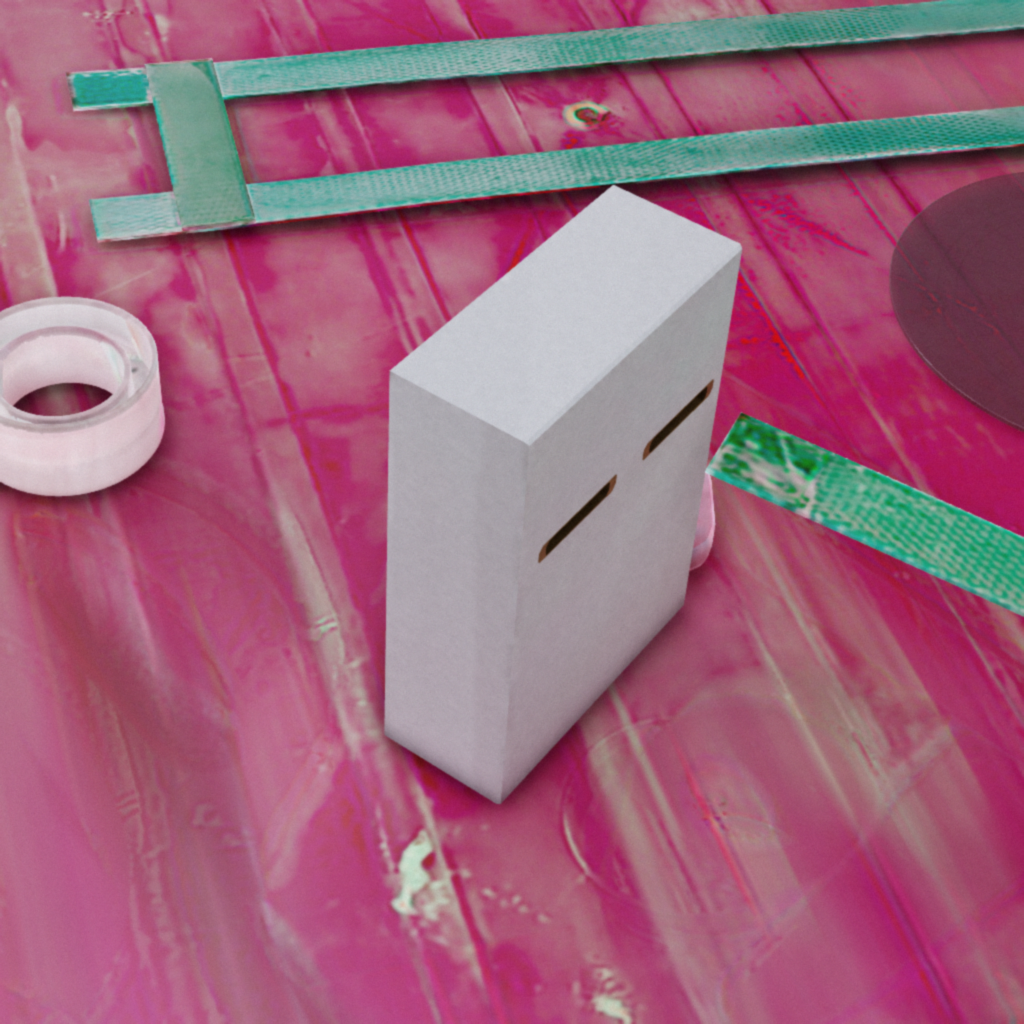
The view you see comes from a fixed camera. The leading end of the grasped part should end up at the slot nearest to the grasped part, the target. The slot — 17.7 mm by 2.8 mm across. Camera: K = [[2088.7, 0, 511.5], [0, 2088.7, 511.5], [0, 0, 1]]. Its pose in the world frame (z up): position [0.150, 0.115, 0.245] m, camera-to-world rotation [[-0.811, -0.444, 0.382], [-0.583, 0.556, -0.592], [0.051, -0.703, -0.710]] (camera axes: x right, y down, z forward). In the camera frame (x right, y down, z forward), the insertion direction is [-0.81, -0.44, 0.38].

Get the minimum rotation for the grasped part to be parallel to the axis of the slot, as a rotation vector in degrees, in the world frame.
[0, 8, -9]
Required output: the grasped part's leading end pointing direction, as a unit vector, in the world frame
[0.98, 0.16, 0.13]
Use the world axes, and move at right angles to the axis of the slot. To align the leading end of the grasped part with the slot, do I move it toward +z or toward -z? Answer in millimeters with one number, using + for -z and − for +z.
0.0
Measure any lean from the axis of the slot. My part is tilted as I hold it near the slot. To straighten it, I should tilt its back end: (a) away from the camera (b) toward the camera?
b
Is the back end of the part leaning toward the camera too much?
No
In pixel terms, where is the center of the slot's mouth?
[678, 419]
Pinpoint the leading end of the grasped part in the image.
[723, 441]
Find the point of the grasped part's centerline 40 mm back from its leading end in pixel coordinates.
[947, 549]
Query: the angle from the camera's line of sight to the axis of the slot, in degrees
70 deg
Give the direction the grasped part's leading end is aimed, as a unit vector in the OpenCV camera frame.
[-0.88, -0.44, 0.18]
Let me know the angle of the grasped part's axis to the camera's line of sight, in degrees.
84 deg
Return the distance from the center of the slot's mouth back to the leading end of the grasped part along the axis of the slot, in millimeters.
8.7 mm
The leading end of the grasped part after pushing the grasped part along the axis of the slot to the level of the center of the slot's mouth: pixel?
[678, 419]
